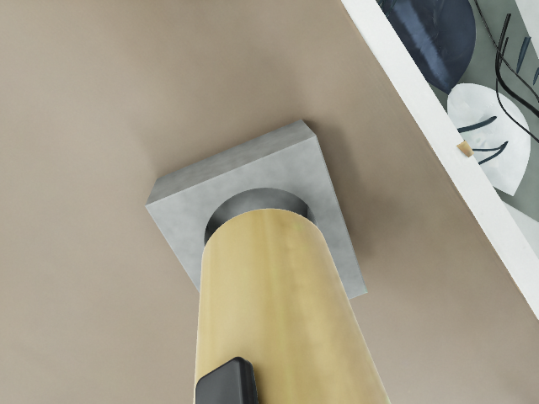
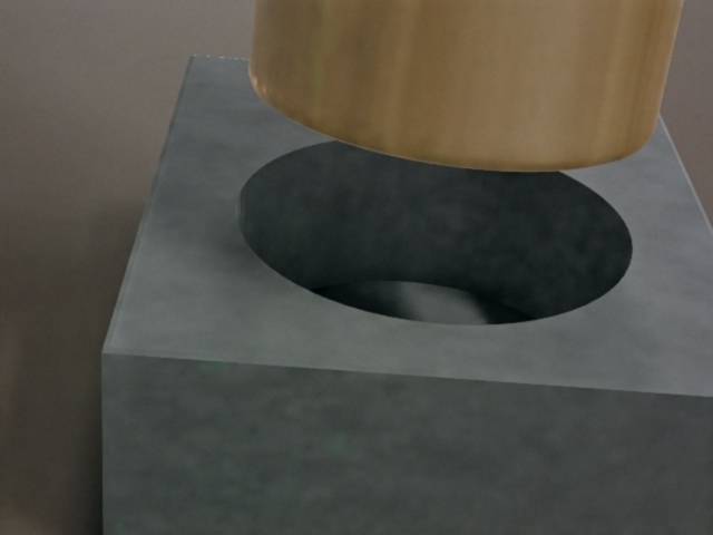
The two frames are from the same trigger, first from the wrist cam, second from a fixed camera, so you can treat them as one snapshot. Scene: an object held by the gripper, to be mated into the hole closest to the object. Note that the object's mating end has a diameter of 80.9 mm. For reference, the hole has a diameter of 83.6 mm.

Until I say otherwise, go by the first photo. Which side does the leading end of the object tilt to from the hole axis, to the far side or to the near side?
near side
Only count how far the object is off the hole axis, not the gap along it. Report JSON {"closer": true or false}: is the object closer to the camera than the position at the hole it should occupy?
{"closer": true}
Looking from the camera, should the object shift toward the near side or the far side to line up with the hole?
Far side
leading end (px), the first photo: [265, 258]
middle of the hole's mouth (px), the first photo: [262, 240]
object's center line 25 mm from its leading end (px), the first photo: [270, 286]
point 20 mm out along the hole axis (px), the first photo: [265, 256]
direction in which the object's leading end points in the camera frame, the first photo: [-0.12, -0.53, 0.84]
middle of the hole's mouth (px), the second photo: [433, 218]
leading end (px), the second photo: [448, 105]
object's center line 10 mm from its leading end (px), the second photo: [455, 56]
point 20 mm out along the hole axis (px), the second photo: [444, 132]
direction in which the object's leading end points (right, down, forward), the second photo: [-0.12, 0.91, 0.40]
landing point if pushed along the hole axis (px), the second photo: [432, 227]
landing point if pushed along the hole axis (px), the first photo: [261, 236]
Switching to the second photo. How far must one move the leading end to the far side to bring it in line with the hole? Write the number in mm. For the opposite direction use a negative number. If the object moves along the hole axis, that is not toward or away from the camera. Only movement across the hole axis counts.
3.9
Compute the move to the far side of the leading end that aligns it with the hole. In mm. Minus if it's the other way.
3.9
